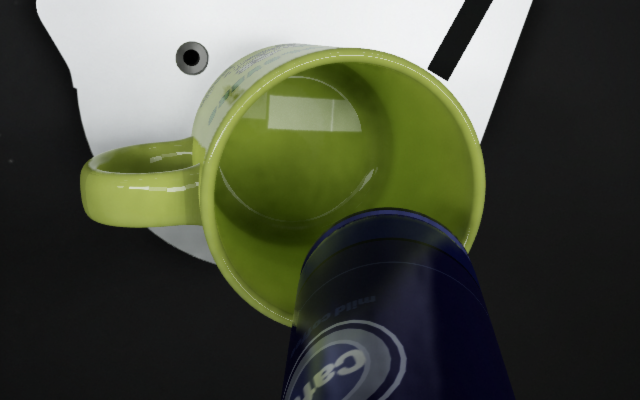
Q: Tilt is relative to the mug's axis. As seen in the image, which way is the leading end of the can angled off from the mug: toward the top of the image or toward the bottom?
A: top

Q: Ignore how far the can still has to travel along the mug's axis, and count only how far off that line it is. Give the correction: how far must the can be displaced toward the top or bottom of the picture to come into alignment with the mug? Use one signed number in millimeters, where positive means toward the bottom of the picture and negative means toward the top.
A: -24.2 mm

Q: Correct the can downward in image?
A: No

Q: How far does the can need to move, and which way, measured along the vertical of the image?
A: 24.2 mm toward the top

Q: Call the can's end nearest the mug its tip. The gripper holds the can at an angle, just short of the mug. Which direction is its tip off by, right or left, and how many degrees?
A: Right, 14 degrees

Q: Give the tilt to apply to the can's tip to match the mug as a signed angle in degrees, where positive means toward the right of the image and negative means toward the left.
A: -14°

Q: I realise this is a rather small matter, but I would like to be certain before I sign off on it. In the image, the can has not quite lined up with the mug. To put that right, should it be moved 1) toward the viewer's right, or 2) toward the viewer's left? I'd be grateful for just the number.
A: 2

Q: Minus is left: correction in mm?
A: -8.6 mm

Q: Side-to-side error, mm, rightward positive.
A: 8.6 mm
